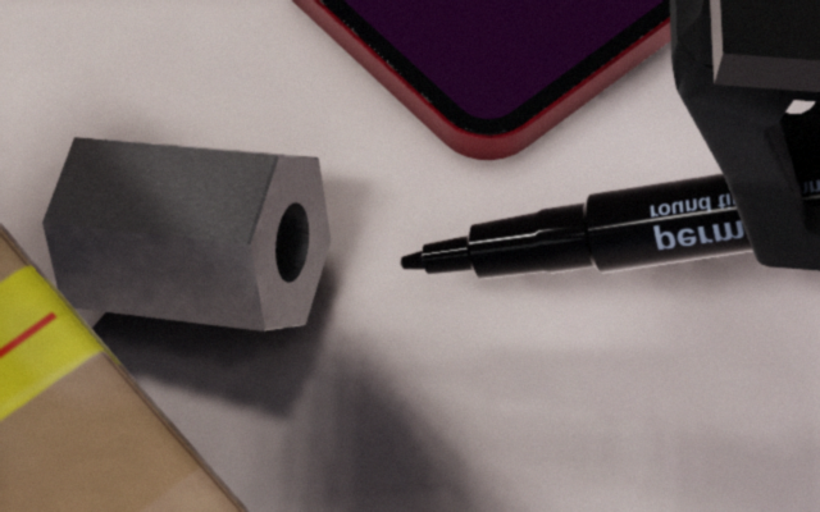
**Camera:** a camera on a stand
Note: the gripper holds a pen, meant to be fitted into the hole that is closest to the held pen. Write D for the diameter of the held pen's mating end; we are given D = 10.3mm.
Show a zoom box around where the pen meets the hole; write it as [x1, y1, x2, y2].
[190, 10, 680, 500]
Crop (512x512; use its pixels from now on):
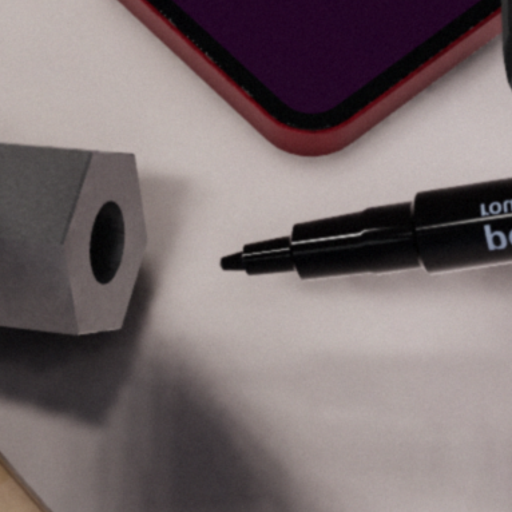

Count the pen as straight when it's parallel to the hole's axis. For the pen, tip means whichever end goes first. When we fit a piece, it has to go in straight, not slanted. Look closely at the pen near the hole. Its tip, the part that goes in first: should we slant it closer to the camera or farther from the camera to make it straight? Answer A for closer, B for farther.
B

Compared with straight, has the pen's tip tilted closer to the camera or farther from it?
Closer to the camera.

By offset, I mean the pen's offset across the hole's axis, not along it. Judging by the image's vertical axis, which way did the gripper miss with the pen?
Down

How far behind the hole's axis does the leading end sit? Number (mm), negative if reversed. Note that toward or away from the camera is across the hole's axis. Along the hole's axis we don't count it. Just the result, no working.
+3.1

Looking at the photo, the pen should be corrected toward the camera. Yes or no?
Yes

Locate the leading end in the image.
(217, 265)

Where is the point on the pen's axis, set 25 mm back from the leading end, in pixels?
(356, 243)

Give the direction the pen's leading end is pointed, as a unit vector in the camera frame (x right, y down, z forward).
[-0.95, 0.15, 0.28]

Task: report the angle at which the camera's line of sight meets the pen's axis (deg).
73°

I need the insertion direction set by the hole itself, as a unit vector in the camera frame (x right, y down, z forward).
[-0.93, -0.10, 0.35]

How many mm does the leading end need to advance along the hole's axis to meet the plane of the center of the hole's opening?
19.9 mm

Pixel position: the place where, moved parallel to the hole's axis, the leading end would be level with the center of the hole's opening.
(113, 253)
